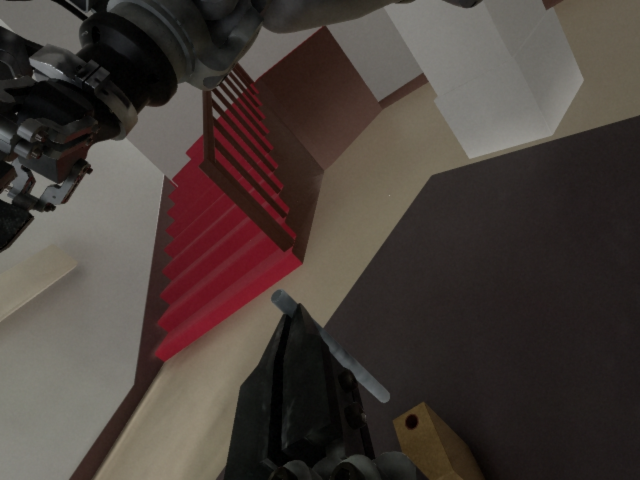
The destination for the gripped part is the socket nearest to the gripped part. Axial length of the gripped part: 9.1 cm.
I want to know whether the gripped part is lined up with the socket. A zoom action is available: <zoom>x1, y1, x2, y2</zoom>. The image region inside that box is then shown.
<zoom>340, 360, 440, 460</zoom>
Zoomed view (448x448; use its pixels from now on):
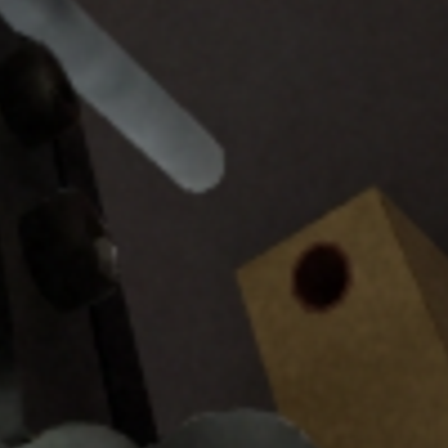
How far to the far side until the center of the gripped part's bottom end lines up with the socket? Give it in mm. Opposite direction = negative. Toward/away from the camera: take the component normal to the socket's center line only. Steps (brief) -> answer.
Leading end at (201, 165), socket at (321, 276)
Gap along the axis ≈ 20.0 mm
Pushed straight in, it lands at (296, 254)
Its miss has a component of 33.3 px to the far side
Scale that way ≈ 7.52 px/mm
Offset = 33.3 / 7.52 = 4.4 mm
So: -4.4
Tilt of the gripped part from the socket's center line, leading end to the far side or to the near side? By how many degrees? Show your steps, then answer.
If it were straight, the gripped part would be seen about 44° from end-on
It's seen about 33° from end-on
Its tail end leans 44 - 33 = 11° to the near side, so its leading end points to the far side
So: Far side, 11°
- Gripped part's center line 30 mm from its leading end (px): (75, 46)
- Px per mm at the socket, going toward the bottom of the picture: 8.8
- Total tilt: 11°
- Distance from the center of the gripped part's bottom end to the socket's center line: 4.4 mm
